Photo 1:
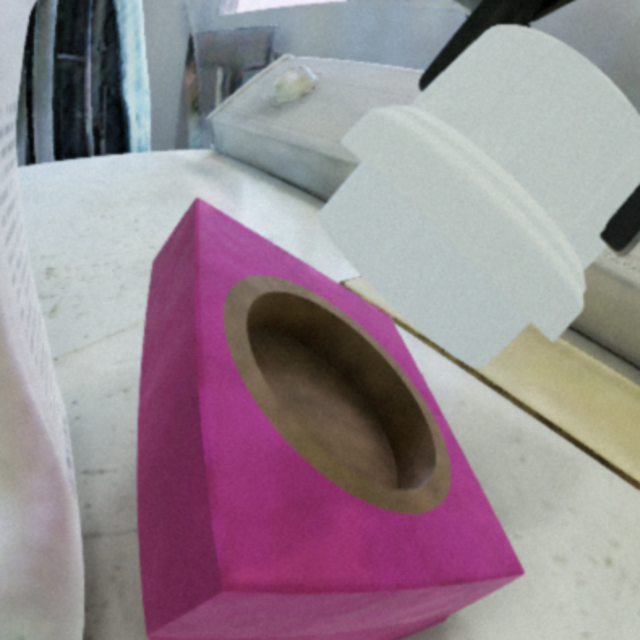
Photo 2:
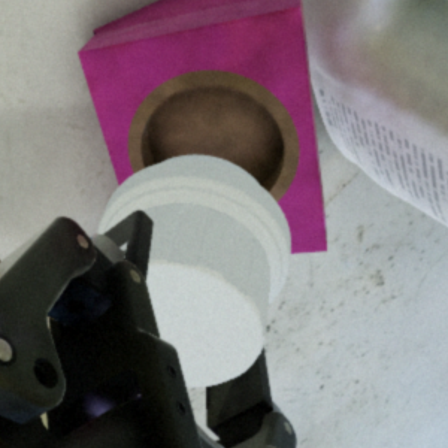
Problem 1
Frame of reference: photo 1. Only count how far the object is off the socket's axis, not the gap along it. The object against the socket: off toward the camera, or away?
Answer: away

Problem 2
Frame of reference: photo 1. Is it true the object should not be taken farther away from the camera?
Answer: Yes

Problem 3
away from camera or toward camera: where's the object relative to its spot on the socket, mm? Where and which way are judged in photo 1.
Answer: away from camera, 15 mm

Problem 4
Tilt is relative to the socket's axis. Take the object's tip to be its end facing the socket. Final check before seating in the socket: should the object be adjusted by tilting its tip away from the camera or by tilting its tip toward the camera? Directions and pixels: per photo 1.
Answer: It should be adjusted by tilting its tip 2° away from the camera.

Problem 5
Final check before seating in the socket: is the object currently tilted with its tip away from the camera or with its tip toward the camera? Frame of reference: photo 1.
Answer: It is tilted with its tip 2° toward the camera.

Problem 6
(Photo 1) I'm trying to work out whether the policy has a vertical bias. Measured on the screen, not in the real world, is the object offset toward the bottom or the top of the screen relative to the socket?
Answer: Top

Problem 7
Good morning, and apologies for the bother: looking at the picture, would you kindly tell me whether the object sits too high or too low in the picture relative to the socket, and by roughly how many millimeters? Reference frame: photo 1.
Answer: Too high, by 8 mm

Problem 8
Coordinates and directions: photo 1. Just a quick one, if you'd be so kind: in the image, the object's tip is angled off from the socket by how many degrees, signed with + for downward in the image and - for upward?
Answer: +2°

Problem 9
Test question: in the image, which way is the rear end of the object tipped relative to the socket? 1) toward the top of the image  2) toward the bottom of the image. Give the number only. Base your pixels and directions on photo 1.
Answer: 1
